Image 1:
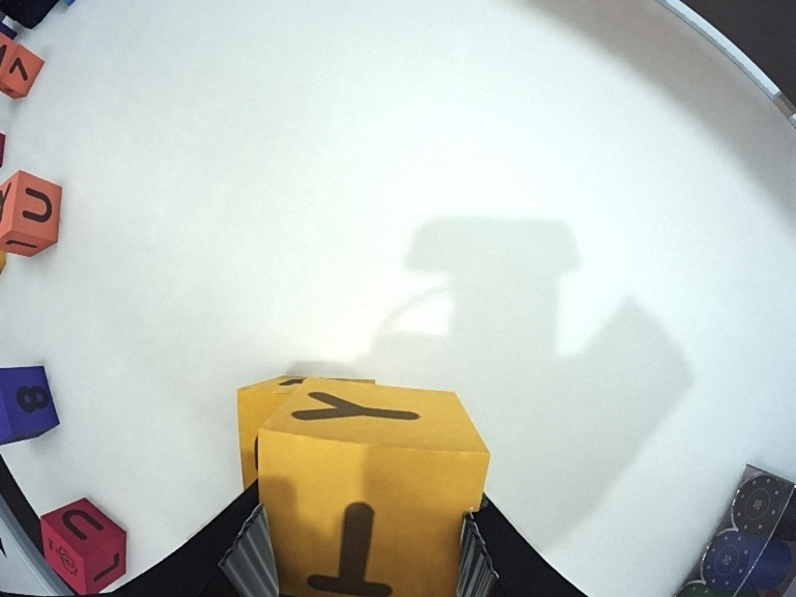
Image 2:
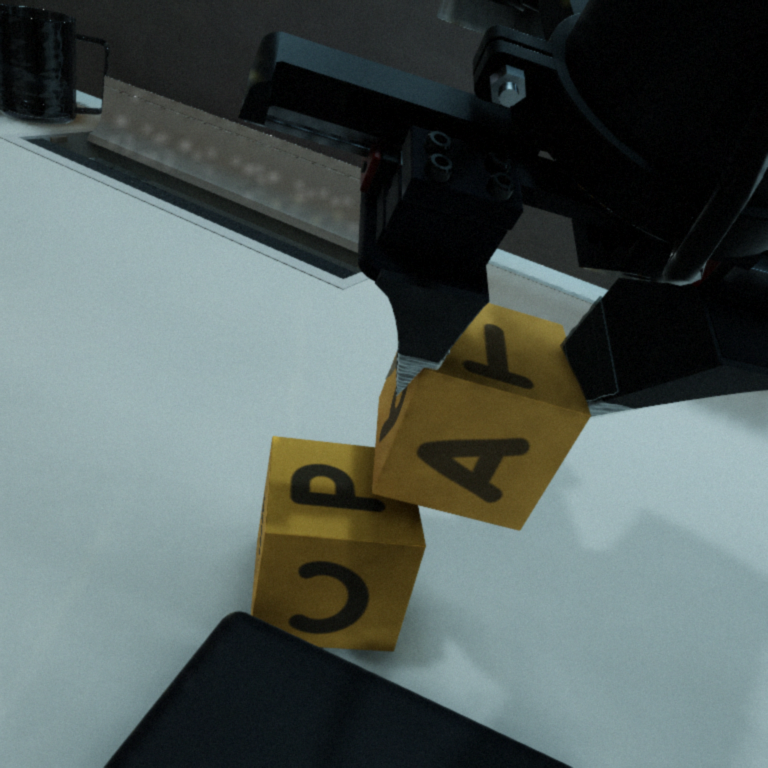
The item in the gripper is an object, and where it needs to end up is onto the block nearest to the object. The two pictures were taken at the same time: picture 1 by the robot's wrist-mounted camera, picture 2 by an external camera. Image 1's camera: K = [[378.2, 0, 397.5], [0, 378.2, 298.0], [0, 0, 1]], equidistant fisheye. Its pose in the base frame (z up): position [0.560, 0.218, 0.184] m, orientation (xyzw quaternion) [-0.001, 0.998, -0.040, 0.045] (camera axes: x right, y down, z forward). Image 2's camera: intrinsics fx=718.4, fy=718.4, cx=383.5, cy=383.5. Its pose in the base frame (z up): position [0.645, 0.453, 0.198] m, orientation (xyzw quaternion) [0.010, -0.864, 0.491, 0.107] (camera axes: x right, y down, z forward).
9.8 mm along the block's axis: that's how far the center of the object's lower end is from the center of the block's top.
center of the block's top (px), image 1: (294, 454)
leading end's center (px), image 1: (374, 452)
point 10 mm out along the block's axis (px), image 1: (285, 462)
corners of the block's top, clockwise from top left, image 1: (235, 388), (356, 396), (358, 516), (243, 500)
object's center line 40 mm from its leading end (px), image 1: (367, 517)
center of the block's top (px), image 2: (344, 486)
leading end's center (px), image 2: (444, 460)
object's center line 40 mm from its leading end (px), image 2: (489, 368)
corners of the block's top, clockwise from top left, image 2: (271, 434), (408, 449), (427, 546), (264, 532)
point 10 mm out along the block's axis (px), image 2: (349, 462)
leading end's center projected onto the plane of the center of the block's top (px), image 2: (437, 482)
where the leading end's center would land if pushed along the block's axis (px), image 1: (378, 443)
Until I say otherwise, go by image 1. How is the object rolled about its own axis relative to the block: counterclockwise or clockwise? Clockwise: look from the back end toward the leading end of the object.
clockwise
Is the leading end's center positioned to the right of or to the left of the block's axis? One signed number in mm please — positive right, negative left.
33.2
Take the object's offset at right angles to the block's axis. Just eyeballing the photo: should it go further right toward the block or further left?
It should go further left.
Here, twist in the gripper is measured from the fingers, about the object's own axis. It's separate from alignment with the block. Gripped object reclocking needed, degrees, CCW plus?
+6°
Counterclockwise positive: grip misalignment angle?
-6°
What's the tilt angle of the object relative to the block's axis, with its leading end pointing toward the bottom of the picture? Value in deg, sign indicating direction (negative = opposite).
-6
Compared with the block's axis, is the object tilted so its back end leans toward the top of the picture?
no
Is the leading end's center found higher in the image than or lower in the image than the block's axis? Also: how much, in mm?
higher, 6.8 mm
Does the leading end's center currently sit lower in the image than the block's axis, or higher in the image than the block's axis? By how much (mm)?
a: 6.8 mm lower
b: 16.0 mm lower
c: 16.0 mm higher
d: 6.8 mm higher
d
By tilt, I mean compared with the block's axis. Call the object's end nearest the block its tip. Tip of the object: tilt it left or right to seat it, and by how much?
Right by 6°
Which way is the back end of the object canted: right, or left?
It's canted right.
